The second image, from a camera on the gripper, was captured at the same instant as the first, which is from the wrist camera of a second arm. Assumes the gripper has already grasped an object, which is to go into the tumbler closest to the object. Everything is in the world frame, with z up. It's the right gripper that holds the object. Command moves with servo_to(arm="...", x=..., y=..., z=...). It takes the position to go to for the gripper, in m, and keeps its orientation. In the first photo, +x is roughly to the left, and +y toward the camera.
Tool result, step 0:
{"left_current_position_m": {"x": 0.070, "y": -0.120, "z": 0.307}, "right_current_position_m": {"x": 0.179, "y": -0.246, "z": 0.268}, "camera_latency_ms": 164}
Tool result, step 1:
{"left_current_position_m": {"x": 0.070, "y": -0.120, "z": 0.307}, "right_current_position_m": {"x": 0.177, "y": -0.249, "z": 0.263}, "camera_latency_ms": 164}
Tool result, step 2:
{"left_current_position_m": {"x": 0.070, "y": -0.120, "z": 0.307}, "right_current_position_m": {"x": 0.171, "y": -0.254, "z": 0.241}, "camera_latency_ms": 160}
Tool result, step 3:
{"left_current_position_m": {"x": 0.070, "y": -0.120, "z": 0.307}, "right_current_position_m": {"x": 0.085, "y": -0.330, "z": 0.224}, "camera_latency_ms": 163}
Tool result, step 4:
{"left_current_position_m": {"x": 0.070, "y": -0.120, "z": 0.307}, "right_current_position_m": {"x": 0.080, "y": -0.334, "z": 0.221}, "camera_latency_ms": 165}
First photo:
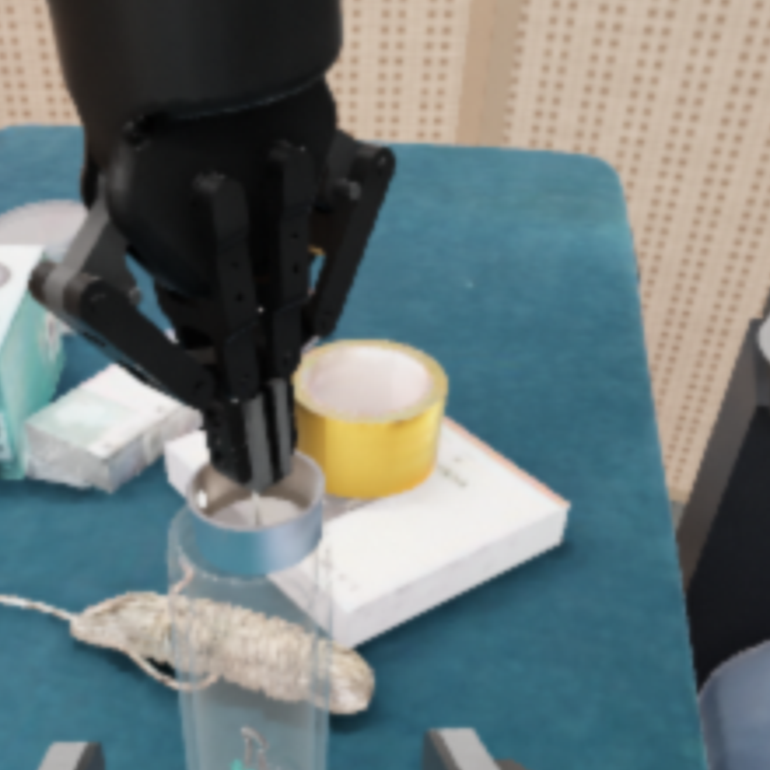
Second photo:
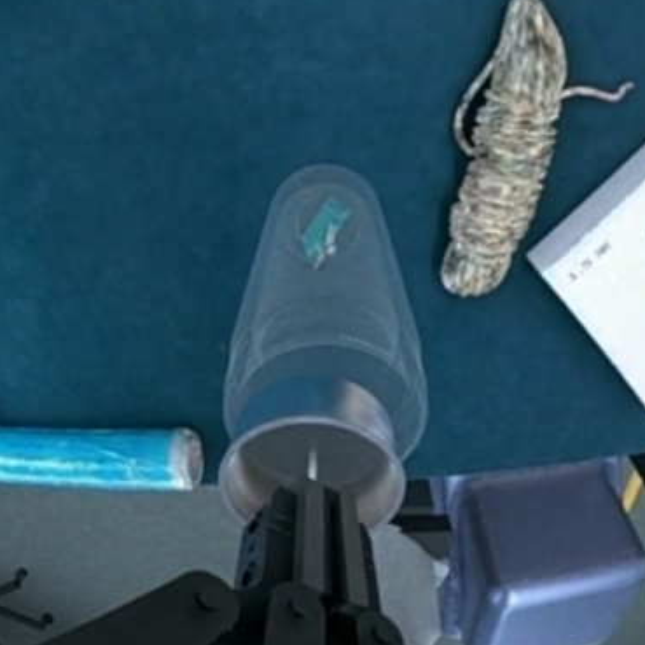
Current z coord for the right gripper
0.221

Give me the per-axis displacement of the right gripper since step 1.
{"x": -0.097, "y": -0.085, "z": -0.042}
